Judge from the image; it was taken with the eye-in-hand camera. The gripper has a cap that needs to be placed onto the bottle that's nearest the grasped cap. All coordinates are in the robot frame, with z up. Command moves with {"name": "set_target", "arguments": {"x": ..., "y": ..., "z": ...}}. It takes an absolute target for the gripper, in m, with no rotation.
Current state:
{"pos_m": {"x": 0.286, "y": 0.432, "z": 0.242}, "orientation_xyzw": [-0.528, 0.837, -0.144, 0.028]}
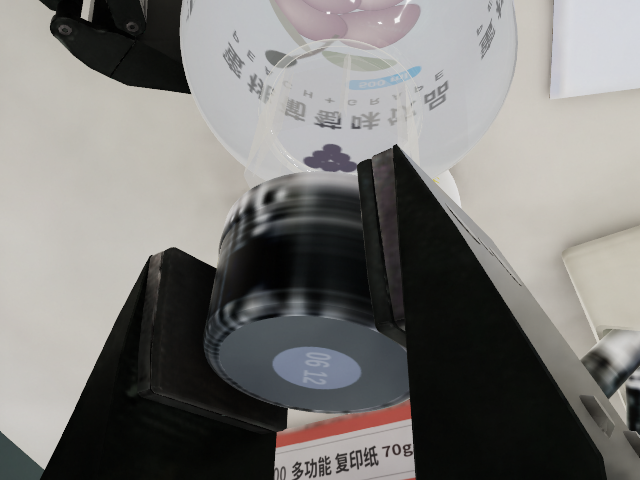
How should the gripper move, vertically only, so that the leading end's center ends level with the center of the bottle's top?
{"name": "set_target", "arguments": {"x": 0.286, "y": 0.432, "z": 0.236}}
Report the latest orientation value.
[-0.528, 0.837, -0.144, 0.028]
